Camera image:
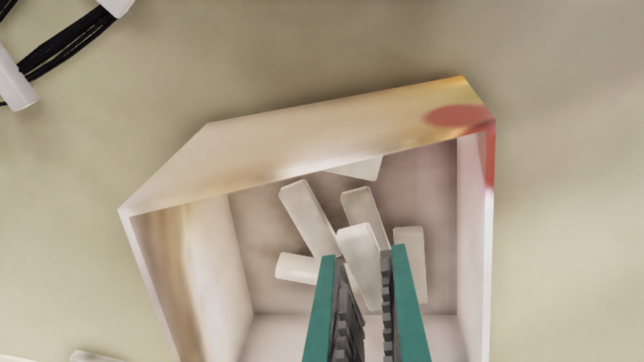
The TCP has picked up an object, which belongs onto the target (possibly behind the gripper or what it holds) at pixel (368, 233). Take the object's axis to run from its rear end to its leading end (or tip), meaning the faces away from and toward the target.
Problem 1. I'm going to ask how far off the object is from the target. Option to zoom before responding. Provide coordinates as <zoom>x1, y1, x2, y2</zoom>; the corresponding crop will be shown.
<zoom>270, 120, 450, 300</zoom>
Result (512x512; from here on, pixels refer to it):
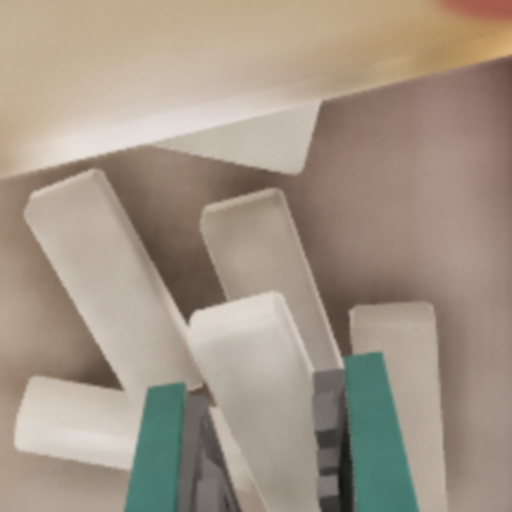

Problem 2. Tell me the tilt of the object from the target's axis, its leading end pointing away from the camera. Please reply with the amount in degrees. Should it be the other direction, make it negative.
-5

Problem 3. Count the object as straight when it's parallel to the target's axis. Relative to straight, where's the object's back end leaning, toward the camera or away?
It's leaning away from the camera.

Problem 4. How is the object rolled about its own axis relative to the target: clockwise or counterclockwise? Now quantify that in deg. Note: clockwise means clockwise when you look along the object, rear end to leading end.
counterclockwise, 1°

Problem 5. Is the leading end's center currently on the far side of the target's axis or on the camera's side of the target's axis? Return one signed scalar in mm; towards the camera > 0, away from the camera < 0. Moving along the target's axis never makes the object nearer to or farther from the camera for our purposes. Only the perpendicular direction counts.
0.3
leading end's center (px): [282, 406]
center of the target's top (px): [278, 323]
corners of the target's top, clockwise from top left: [196, 226], [280, 203], [355, 415], [276, 433]
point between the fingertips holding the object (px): [286, 459]
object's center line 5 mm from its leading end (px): [282, 437]
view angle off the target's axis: 33°
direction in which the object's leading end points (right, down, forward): [0.09, -0.52, 0.85]
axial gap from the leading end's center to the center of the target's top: 17.4 mm
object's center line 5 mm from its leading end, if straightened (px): [281, 434]
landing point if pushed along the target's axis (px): [283, 321]
